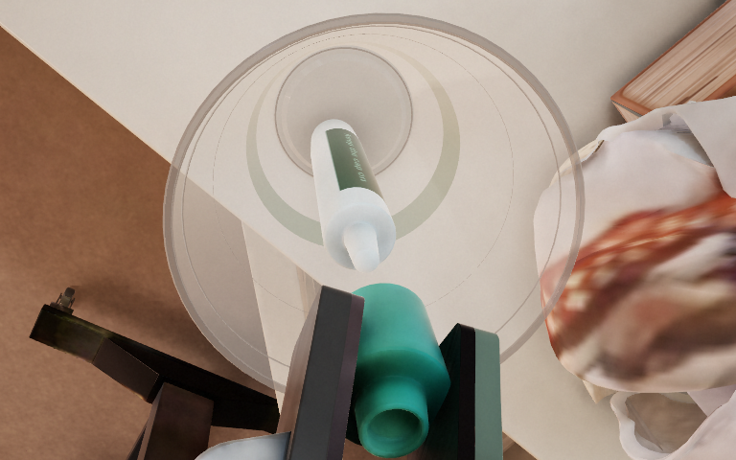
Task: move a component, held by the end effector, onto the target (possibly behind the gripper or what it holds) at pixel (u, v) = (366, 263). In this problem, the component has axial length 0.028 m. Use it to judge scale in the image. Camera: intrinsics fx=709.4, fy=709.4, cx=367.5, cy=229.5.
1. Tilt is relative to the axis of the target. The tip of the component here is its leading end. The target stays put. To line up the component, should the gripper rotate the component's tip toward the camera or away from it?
Rotate the tip 3° away from the camera.

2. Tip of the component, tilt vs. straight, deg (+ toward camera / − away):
3°

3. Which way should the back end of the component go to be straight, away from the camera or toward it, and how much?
Toward the camera, 3 degrees.

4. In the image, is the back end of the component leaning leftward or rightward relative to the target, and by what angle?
Leftward, 3°

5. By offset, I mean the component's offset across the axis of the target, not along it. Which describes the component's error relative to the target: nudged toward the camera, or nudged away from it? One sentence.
It's nudged toward the camera.

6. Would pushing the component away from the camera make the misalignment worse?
No

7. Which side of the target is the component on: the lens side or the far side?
the lens side
